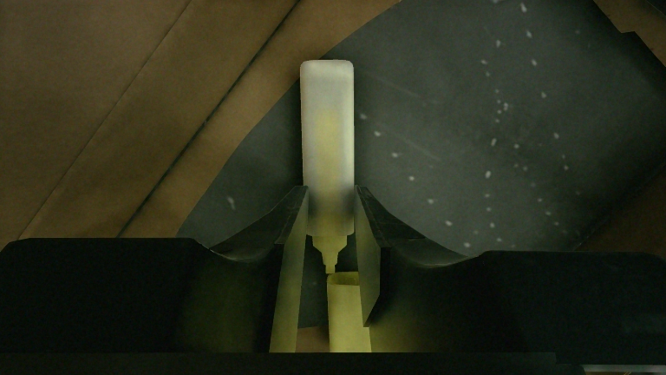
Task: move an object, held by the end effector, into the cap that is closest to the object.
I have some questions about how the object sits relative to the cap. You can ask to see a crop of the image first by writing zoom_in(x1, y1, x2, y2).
zoom_in(270, 200, 400, 330)
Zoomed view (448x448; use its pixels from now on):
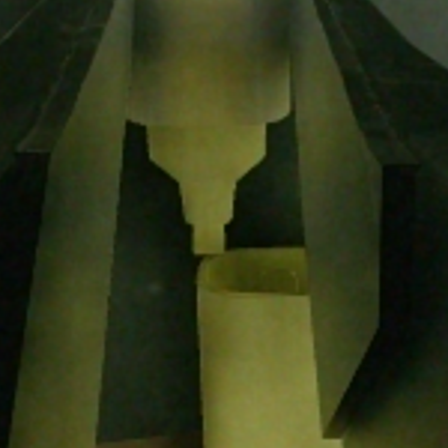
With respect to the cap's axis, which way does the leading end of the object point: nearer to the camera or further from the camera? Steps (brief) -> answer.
Leading end at (208, 252)
30 mm back along its center line: (205, 58)
If it were straight, that would be at (201, 53)
The difference has a component of 4.1 px nearer to the camera
At about 1.88 px/mm, that's 4.1 / 1.88 = 2.2 mm
Its rear end leans asin(2.2 / 30) = 4° that way, so its leading end points further from the camera
Final answer: Further
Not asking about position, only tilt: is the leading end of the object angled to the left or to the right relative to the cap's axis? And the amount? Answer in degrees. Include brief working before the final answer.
Leading end at (208, 252)
30 mm back along its center line: (205, 58)
If it were straight, that would be at (201, 53)
The difference has a component of 4.0 px to the right
At about 7.13 px/mm, that's 4.0 / 7.13 = 0.6 mm
Its rear end leans asin(0.6 / 30) = 1° that way, so its leading end points to the left
Final answer: 1 degree left
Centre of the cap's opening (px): (278, 270)
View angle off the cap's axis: 64 degrees
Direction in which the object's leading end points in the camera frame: [0.01, 0.97, 0.25]
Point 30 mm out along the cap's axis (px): (274, 69)
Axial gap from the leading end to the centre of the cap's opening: 2.2 mm
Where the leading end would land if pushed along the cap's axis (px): (209, 266)
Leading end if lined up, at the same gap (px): (278, 256)
